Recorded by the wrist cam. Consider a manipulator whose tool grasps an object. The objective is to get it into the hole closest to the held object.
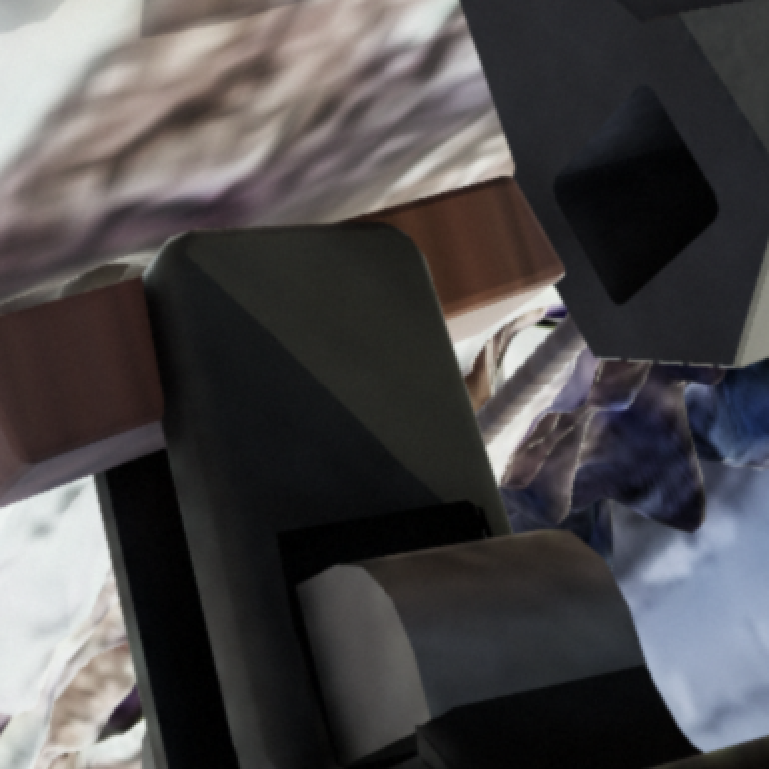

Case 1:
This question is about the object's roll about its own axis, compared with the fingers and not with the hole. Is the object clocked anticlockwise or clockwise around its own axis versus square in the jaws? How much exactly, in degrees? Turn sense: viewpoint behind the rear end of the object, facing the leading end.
Clockwise, 5°

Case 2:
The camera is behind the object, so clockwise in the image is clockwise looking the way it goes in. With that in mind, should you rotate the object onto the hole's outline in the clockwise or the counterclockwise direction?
Rotate it in the counterclockwise direction.

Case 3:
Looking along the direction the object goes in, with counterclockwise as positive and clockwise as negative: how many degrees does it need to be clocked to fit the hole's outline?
7°

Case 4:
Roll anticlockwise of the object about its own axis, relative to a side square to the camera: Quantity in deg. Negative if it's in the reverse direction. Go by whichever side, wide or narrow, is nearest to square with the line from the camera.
12

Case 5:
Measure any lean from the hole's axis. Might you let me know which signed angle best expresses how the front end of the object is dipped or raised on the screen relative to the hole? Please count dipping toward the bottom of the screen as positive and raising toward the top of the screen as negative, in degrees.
-2°

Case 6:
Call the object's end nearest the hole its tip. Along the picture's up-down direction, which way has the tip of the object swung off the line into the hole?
Upward

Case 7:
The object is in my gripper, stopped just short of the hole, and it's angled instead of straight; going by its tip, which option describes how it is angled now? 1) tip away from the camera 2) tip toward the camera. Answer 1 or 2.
1

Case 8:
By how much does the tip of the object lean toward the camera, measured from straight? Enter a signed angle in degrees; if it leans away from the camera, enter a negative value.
-4°

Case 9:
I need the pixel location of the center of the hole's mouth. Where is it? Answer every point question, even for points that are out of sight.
[631, 197]

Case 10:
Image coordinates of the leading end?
[503, 254]

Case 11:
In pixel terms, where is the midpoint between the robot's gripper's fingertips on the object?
[240, 299]

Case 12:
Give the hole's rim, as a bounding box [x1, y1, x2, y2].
[546, 77, 727, 309]

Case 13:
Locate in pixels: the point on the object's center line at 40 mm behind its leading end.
[116, 386]

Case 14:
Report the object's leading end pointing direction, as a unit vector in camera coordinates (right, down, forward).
[0.75, -0.21, 0.62]

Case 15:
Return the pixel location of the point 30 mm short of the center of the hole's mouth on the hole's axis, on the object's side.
[376, 268]

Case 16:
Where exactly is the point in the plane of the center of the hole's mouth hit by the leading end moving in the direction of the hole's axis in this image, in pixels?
[635, 216]
